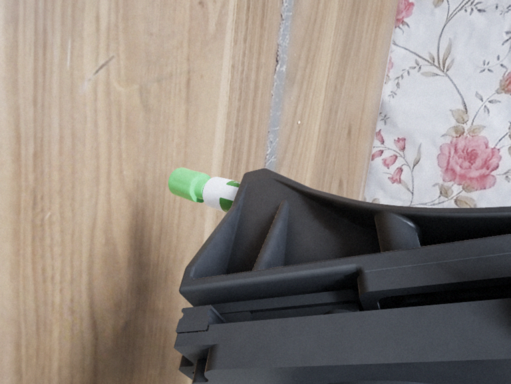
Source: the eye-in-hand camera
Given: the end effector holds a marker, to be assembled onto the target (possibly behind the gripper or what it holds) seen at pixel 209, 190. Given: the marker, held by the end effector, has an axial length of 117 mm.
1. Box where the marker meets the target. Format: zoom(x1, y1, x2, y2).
zoom(150, 140, 250, 240)
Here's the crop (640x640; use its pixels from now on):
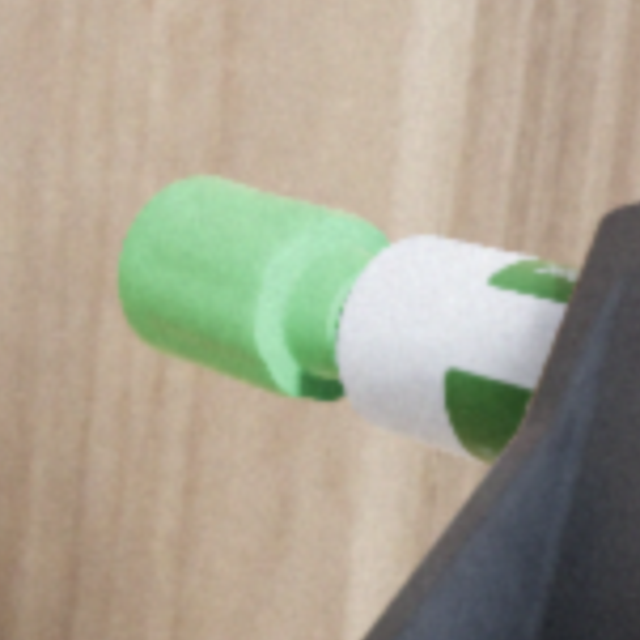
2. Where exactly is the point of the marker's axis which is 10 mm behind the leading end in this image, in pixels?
[490, 355]
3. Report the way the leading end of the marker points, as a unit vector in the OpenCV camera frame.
[-0.73, -0.17, 0.66]
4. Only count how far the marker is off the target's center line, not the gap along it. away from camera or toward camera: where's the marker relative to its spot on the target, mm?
away from camera, 3.2 mm
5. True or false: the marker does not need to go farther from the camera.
True
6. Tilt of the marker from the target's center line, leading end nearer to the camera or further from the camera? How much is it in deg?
0 degrees
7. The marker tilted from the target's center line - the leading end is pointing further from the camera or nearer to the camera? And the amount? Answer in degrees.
0 degrees
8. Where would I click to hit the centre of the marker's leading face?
[412, 334]
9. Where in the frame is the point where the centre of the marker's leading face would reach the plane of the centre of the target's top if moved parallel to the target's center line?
[407, 332]
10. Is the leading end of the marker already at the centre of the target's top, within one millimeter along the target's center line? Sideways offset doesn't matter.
yes
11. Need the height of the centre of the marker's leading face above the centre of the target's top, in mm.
0.6
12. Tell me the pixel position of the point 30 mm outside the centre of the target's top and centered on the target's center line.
[629, 401]
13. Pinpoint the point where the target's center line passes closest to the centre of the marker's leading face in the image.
[385, 326]
